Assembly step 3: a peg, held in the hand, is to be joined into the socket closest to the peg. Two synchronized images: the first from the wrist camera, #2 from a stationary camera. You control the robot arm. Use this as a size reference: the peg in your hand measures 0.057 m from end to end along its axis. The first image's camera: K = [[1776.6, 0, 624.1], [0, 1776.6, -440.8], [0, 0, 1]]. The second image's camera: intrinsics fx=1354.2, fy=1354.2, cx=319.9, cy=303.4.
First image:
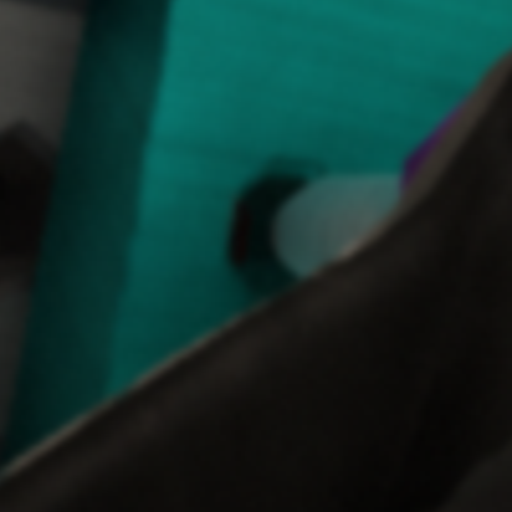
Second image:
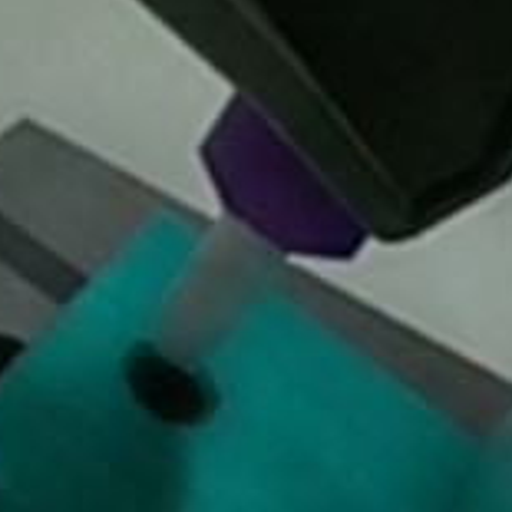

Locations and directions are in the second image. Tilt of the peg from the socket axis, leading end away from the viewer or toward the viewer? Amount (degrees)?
0°
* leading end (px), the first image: (297, 231)
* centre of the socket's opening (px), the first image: (288, 233)
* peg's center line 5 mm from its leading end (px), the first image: (335, 231)
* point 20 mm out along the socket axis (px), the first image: (448, 234)
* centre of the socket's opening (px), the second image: (171, 382)
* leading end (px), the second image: (174, 349)
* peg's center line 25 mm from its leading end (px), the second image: (291, 183)
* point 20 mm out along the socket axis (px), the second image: (263, 257)
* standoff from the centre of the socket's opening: 3.9 mm
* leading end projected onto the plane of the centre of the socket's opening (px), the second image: (157, 372)
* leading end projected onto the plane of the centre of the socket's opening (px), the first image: (269, 231)

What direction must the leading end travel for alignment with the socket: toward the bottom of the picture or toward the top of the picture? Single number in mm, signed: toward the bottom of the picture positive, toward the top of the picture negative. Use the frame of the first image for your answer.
0.1

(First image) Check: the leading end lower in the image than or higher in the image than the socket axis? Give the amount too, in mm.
higher, 0.1 mm
